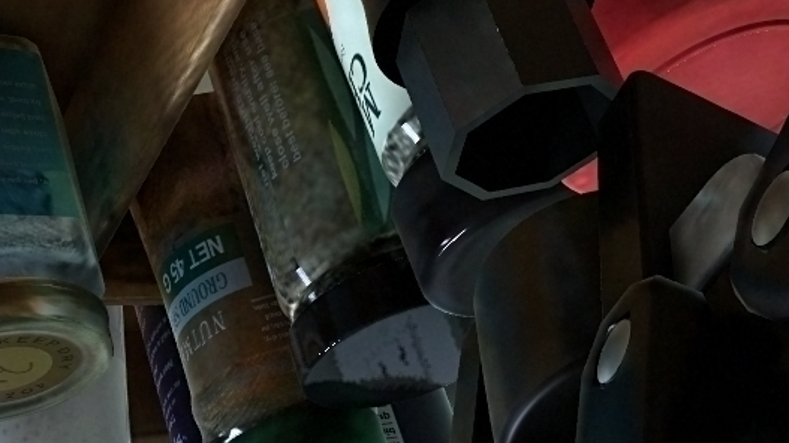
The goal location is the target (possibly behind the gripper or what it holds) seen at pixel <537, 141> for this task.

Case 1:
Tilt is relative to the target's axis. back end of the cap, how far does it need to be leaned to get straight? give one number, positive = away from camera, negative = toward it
+22°
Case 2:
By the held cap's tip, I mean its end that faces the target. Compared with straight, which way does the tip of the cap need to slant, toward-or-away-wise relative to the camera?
Toward the camera
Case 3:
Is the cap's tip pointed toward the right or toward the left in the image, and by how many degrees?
Toward the right, 5°
